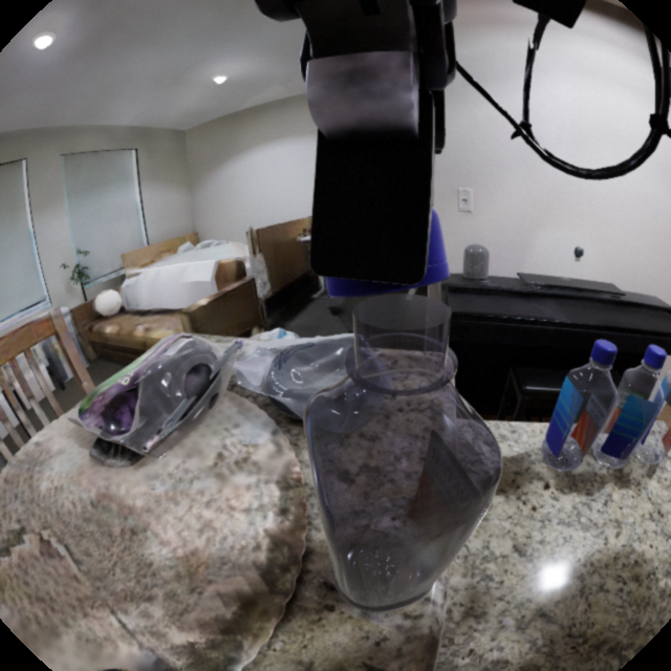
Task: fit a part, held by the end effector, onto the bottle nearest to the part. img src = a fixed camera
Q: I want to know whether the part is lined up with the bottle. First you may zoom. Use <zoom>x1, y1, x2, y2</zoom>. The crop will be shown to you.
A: <zoom>310, 200, 510, 400</zoom>
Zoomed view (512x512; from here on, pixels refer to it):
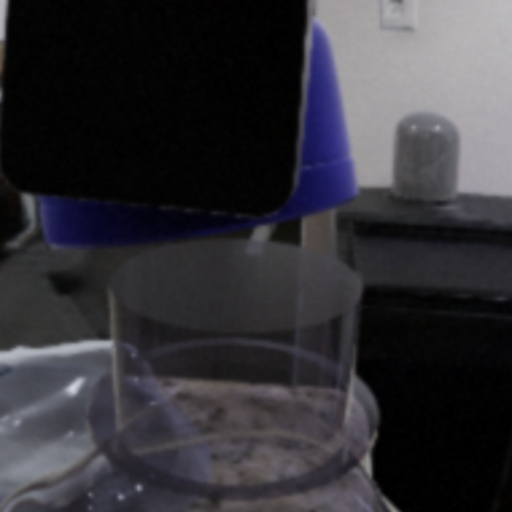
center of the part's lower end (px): (202, 217)
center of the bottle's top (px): (235, 278)
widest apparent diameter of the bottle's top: 253 px
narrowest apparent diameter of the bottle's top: 94 px
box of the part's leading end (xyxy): [46, 192, 359, 250]
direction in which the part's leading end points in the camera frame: [0.19, 0.96, 0.23]
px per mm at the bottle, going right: 10.0
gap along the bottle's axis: 0.63 cm
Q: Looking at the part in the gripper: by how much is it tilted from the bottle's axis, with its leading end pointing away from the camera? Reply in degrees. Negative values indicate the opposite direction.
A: -11
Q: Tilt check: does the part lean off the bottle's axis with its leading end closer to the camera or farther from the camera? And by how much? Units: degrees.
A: 11° closer
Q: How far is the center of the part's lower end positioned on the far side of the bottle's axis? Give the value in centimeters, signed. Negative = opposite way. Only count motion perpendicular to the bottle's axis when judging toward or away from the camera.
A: +0.02
